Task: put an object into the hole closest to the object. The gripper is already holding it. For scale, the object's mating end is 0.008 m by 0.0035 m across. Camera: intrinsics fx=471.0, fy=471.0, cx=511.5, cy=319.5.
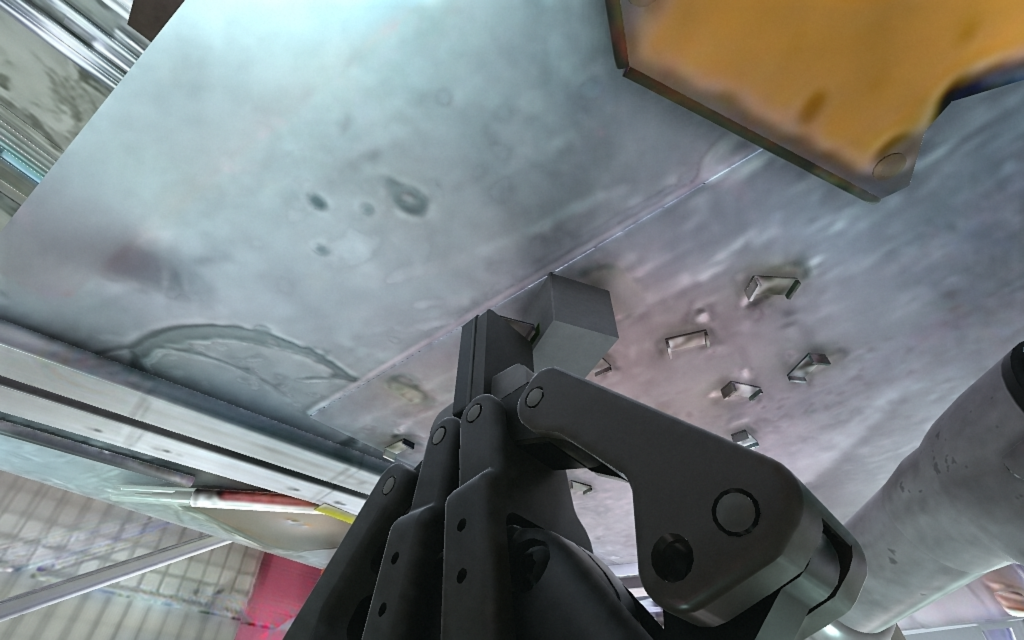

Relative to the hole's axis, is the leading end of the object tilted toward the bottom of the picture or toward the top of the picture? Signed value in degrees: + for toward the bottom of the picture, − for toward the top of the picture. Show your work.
Leading end at [530, 335]
10 mm back along its center line: [503, 328]
If it were straight, that would be at [502, 327]
The difference has a component of 0.3 px toward the bottom of the picture
At about 2.99 px/mm, that's 0.3 / 2.99 = 0.1 mm
Its rear end leans asin(0.1 / 10) = 1° that way, so its leading end points toward the top of the picture
So: -1
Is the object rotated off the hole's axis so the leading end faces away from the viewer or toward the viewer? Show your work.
If it were straight, the object would be seen about 72° from end-on
It's seen about 67° from end-on
Its rear end leans 72 - 67 = 5° toward the viewer, so its leading end points away from the viewer
So: away
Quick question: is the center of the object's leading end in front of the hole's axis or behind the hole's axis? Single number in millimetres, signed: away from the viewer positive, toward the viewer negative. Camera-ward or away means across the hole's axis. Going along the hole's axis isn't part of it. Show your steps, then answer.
Leading end at [530, 335], hole at [533, 336]
Gap along the axis ≈ 2.6 mm
Pushed straight in, it lands at [537, 337]
Its miss has a component of 3.3 px toward the viewer
Scale that way ≈ 0.94 px/mm
Offset = 3.3 / 0.94 = 3.5 mm
So: -3.5
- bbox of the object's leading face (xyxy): [524, 323, 536, 346]
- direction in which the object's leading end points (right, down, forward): [0.90, 0.24, 0.35]
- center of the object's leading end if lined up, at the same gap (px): [526, 334]
